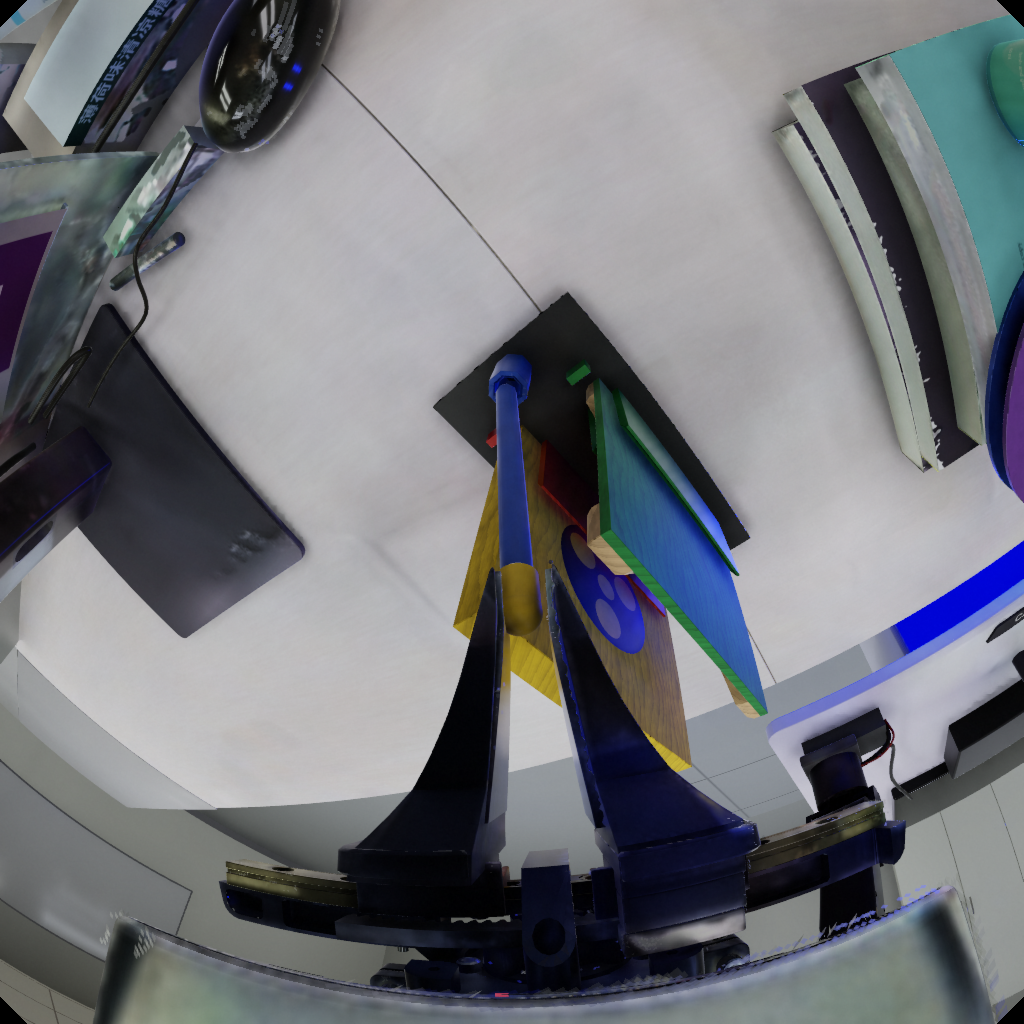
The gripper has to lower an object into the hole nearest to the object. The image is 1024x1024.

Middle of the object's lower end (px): (506, 390)
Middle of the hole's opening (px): (508, 389)
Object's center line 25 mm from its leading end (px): (507, 417)
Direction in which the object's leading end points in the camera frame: [-0.04, -0.66, 0.75]
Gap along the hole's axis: 1.0 mm
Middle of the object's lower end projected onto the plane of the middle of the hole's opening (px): (506, 389)
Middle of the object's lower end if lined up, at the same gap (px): (507, 390)
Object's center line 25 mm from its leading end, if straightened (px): (499, 409)
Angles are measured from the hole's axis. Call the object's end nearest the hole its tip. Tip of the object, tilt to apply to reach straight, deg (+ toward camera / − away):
-5°
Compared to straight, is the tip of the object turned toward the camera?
Yes
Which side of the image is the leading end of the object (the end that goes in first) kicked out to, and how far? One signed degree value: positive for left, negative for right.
10°
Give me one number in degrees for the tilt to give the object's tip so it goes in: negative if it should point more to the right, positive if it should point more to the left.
-10°
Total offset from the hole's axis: 0.8 mm
